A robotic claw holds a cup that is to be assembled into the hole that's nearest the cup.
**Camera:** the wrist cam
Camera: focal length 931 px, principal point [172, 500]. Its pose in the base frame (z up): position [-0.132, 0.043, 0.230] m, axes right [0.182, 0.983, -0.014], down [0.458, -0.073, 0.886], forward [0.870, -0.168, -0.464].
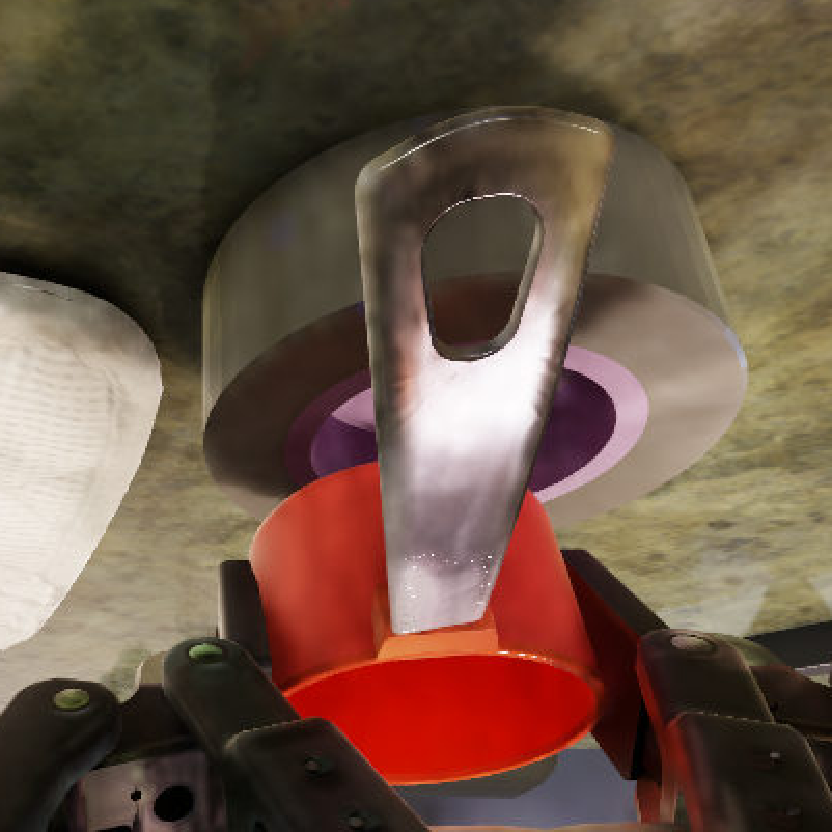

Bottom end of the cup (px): [392, 536]
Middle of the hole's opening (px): [457, 446]
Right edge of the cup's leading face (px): [537, 514]
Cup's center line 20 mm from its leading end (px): [409, 638]
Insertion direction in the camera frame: [0.01, -0.89, 0.46]
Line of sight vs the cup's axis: 57 deg
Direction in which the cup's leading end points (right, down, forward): [0.00, -0.81, 0.59]
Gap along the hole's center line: 17 mm
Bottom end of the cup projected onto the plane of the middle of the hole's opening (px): [384, 454]
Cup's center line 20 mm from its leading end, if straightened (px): [404, 645]

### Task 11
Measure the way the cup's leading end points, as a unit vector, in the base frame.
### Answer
[0.14, -0.04, -0.99]

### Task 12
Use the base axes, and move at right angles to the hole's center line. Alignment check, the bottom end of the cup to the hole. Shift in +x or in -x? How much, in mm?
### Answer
1 mm -x

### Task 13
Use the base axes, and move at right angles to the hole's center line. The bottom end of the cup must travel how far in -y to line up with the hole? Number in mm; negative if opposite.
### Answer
-13

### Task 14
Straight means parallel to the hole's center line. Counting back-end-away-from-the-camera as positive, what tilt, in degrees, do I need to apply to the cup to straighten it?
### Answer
8 degrees

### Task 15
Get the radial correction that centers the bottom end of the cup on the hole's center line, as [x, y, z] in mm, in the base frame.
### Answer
[-0.8, 13.1, 0.0]

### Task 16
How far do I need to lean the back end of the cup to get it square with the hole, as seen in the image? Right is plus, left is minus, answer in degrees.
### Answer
-3°

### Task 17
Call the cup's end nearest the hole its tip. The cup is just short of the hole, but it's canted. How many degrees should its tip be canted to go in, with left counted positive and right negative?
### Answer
-3°
